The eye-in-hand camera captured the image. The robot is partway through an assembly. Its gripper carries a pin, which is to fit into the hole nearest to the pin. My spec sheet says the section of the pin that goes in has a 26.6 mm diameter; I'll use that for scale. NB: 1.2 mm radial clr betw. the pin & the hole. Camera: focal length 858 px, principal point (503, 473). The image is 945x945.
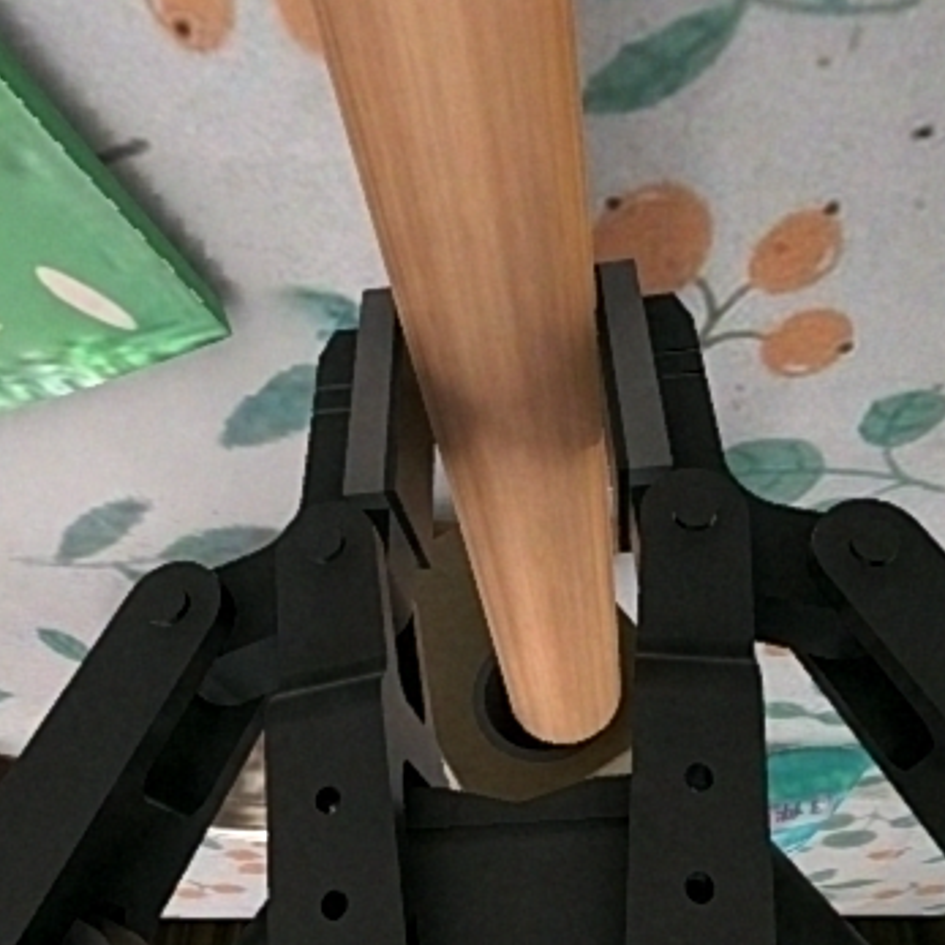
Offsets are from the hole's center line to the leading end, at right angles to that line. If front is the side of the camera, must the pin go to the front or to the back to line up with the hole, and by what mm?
To the back, 2.3 mm.

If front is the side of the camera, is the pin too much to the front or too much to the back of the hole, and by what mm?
Too much to the front, 2.3 mm.

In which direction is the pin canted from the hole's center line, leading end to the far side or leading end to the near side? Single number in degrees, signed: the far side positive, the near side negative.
-2

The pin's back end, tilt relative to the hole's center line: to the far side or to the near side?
Far side

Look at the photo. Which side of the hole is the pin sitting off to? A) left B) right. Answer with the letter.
B

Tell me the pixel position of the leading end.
(565, 691)

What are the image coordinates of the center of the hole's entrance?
(542, 692)

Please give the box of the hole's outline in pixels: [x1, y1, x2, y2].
[483, 638, 602, 750]

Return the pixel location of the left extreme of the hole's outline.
(483, 704)

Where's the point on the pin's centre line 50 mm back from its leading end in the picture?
(543, 571)

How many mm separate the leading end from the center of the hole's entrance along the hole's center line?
2.8 mm

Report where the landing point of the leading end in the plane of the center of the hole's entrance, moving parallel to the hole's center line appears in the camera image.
(565, 696)

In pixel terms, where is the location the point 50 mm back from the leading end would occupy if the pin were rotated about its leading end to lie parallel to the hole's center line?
(544, 577)
